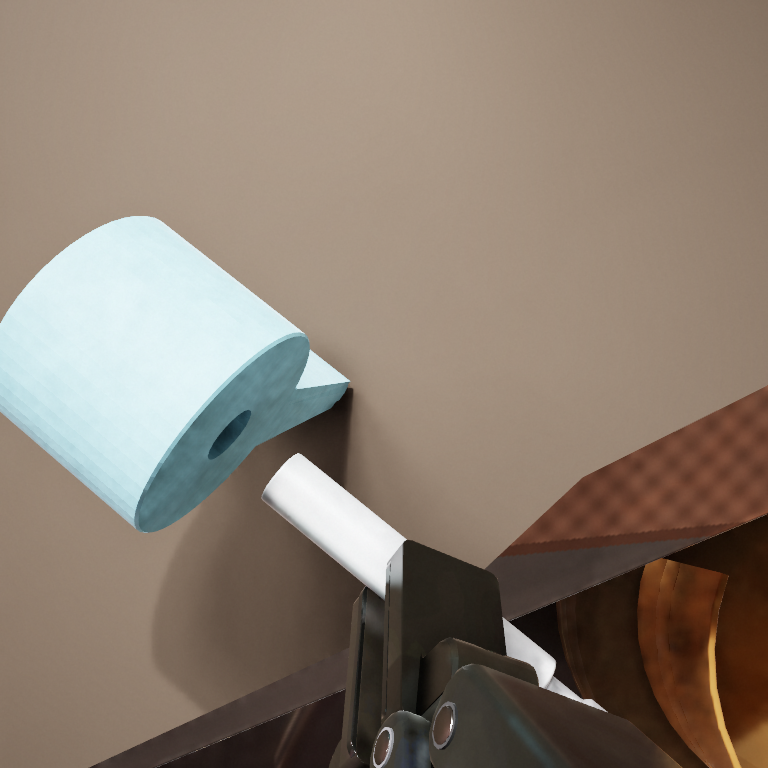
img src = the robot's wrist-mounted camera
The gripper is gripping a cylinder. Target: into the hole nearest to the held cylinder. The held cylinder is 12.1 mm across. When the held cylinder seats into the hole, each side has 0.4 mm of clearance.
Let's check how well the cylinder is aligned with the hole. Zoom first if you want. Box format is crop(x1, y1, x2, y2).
crop(120, 310, 380, 570)
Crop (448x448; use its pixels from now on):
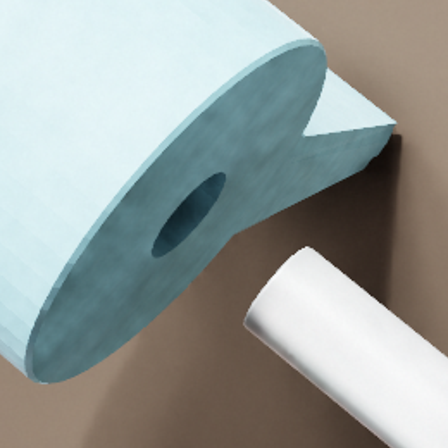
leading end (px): [275, 285]
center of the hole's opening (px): [189, 215]
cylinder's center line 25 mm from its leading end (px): [438, 418]
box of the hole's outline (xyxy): [151, 172, 225, 257]
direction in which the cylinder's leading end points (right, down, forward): [-0.78, -0.61, 0.14]
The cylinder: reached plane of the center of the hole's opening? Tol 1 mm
no
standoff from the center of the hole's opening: 12.8 mm
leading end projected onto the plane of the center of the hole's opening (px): [195, 218]
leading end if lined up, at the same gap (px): [271, 282]
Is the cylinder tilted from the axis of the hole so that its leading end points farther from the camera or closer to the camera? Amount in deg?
0°
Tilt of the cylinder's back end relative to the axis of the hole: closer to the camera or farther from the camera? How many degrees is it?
0°
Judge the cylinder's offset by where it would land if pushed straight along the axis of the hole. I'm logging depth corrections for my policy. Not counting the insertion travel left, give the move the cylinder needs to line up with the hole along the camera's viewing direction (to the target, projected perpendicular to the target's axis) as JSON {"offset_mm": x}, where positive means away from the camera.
{"offset_mm": -3.4}
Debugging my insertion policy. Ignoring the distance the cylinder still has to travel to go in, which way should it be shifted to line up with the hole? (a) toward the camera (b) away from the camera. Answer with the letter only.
a
